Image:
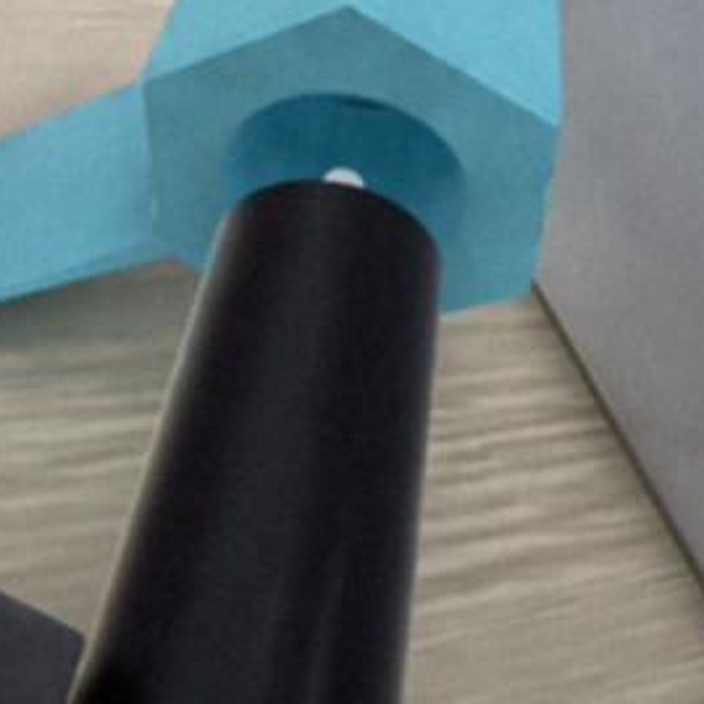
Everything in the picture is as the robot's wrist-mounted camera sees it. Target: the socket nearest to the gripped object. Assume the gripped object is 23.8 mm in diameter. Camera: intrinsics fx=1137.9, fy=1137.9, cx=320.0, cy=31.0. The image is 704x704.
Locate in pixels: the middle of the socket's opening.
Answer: (342, 192)
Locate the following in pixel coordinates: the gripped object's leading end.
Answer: (343, 183)
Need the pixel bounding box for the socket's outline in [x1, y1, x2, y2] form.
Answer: [218, 93, 469, 279]
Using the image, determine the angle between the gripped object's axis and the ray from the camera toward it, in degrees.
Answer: 44.5 degrees
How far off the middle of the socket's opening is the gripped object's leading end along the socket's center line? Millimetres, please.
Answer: 1 mm
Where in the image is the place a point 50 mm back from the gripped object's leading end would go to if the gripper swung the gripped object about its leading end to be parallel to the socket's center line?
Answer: (256, 632)
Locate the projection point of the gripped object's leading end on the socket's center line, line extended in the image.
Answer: (340, 199)
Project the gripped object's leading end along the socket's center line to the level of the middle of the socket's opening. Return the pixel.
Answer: (345, 176)
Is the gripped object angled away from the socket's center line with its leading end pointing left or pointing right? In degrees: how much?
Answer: Right, 0.1 degrees
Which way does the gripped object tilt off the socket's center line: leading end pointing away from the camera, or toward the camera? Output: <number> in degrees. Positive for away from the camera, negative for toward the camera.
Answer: -0.7
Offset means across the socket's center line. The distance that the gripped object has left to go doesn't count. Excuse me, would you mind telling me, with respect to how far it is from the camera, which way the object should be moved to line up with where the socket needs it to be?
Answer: Farther from the camera
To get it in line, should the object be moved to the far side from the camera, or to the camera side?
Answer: To the far side from the camera, 2 mm.
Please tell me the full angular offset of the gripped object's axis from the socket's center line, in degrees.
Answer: 0.7 degrees
